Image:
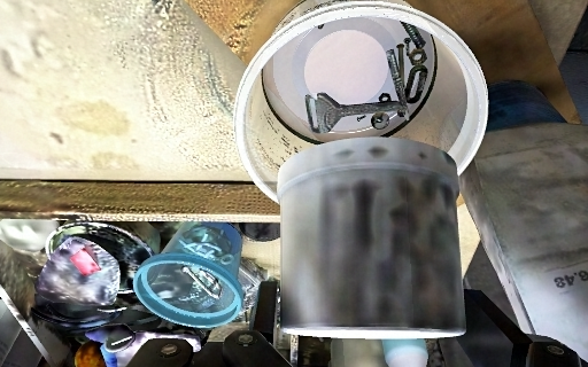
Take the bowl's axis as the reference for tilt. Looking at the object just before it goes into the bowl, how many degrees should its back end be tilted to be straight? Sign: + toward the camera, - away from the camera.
+26°

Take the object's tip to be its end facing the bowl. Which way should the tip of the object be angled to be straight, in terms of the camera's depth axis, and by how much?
Away from the camera, 26°

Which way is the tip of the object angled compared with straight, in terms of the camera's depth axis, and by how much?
Toward the camera, 26°

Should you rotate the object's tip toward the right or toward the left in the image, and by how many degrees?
Toward the left, 7°
